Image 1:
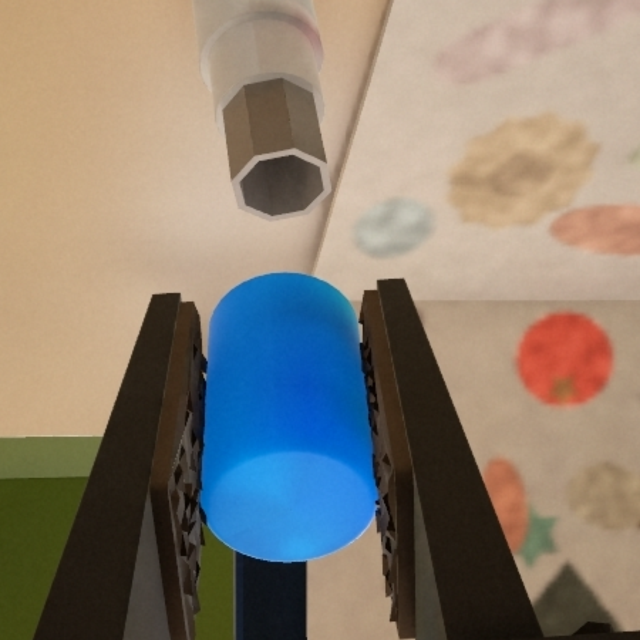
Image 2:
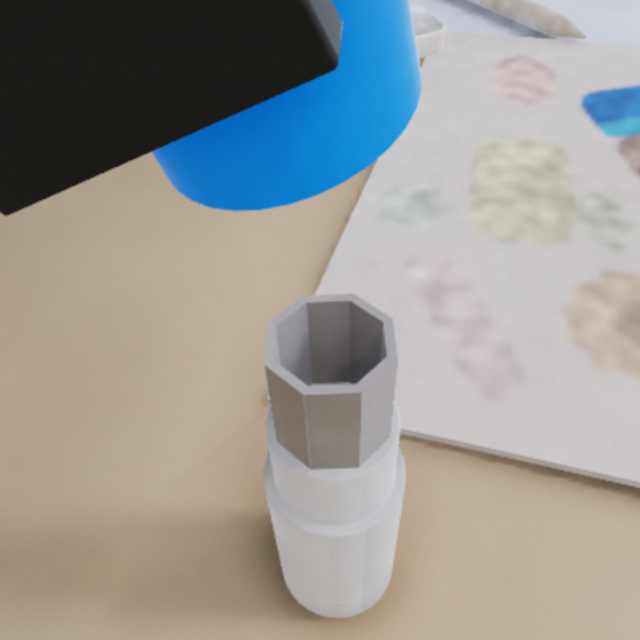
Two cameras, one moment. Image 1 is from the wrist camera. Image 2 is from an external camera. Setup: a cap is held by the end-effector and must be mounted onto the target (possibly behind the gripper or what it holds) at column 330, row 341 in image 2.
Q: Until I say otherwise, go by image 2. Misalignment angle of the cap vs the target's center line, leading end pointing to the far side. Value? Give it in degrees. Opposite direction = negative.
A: +3

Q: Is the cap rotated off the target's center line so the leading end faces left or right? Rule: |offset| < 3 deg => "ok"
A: right

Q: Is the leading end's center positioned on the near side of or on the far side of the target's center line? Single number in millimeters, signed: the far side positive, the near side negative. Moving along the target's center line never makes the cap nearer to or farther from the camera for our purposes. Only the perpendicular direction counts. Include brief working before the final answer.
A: Image 2: leading end at (287, 115), target at (330, 341)
Image 1: leading end at (283, 331), target at (282, 186)
Let g be the gap along the axis, d the offset away from image 2's camera, and s the offset to the right in image 2
s ≈ -3.3 mm
In image 2 it looks 20.1 mm out along the axis: 0.65 g + 0.76 d + 0.02 s = 20.1
In image 1 it looks -3.5 mm across the axis (right is positive): 1.0 d + 0.06 s = -3.5
Solving: g = 34.9 mm, d = -3.3 mm
Final answer: -3.3

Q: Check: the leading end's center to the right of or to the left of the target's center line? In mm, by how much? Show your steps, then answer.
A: Leading end at (287, 115), target at (330, 341)
Gap along the axis ≈ 34.9 mm
Pushed straight on, it lands at (306, 361)
Its miss has a component of 24.3 px left
Scale that way ≈ 7.47 px/mm
Offset = 24.3 / 7.47 = 3.3 mm
Final answer: left, 3.3 mm
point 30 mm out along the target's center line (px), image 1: (303, 315)
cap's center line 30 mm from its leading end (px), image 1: (288, 469)
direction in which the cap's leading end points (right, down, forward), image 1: [-0.05, -0.60, 0.80]
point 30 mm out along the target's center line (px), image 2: (323, 141)
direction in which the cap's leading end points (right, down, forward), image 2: [0.29, 0.53, 0.80]
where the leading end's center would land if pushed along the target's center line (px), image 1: (260, 177)
